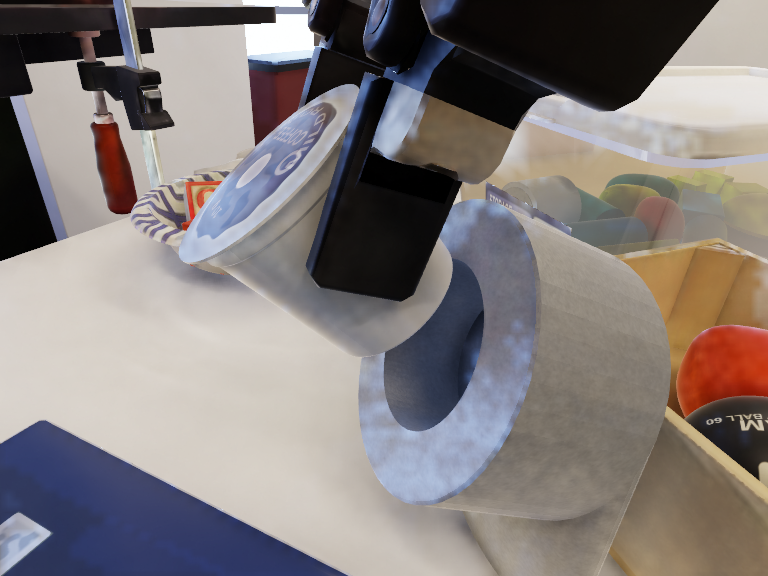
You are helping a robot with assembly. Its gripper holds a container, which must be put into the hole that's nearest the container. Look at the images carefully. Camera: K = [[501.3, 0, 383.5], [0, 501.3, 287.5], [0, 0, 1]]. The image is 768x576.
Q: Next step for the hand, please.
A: Tilt the container's back end 22.9° toward the bottom of the picture and 11.5° further from the camera, pivoting on its leading end. Shift the container 8.5 mm toward the bottom of the picture. Then push it straight in.

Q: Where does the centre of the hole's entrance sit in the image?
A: (427, 341)

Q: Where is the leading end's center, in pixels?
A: (391, 297)

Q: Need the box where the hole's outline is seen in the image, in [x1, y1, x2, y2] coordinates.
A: [383, 258, 484, 431]

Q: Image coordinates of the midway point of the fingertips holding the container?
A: (329, 242)

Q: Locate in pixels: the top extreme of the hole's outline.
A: (451, 258)

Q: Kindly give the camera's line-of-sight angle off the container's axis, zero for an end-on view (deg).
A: 56.9°

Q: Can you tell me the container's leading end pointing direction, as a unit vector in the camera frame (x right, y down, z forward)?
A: [0.59, 0.61, 0.53]

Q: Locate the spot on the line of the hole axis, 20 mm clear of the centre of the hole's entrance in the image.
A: (361, 323)

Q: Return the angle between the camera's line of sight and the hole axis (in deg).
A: 58.9°

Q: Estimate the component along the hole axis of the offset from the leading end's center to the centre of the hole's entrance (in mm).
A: 14.1 mm

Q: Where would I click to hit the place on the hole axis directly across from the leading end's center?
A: (381, 328)

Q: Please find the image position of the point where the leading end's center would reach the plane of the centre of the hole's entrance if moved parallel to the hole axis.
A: (436, 311)
